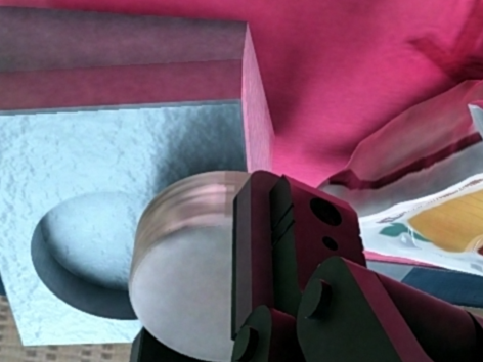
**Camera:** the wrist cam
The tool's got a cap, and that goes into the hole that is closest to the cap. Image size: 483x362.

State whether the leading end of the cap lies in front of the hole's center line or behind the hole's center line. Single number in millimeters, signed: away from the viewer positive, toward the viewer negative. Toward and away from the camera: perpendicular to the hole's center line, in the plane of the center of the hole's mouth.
-18.2
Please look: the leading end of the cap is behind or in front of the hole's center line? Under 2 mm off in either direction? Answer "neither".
In front
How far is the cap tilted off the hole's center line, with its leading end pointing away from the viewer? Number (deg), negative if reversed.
1
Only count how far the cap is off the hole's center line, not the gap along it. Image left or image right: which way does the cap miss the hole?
Image right
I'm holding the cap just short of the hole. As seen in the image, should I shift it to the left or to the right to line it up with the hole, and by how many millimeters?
To the left, 24.5 mm
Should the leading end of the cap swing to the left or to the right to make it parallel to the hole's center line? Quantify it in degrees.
0°
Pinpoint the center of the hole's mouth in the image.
(118, 259)
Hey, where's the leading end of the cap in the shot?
(229, 244)
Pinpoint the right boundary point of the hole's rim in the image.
(205, 269)
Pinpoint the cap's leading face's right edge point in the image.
(321, 255)
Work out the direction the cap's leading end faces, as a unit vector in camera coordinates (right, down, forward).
[0.03, -0.53, 0.85]
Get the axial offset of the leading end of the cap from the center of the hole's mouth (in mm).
10.2
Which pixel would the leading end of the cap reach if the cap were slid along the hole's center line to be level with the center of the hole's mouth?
(230, 213)
